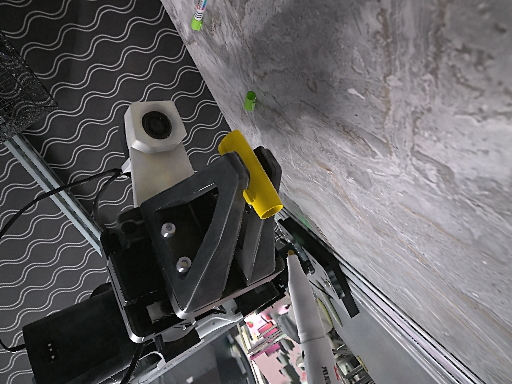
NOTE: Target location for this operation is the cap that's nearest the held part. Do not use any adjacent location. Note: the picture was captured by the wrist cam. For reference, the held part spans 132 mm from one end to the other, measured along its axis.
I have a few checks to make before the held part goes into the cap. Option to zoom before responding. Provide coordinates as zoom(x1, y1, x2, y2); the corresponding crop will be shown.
zoom(190, 130, 380, 320)
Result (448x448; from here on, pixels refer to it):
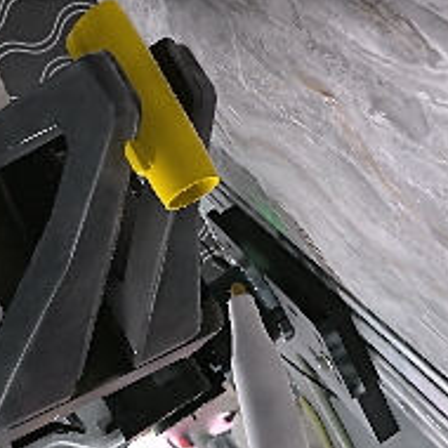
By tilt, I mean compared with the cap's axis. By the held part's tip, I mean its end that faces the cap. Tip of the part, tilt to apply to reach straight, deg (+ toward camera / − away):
11°
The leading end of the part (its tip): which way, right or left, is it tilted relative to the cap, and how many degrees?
Right, 15°
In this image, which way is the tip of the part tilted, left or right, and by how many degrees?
Right, 15 degrees
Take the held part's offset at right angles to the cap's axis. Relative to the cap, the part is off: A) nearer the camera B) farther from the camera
A
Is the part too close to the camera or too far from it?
Too close
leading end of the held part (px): (235, 282)
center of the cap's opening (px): (193, 193)
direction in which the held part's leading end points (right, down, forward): [-0.19, -0.84, 0.50]
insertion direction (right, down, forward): [-0.46, -0.82, 0.34]
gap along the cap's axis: 18 mm
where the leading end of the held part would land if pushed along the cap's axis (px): (184, 192)
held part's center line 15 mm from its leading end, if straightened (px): (283, 366)
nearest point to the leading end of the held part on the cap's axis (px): (244, 281)
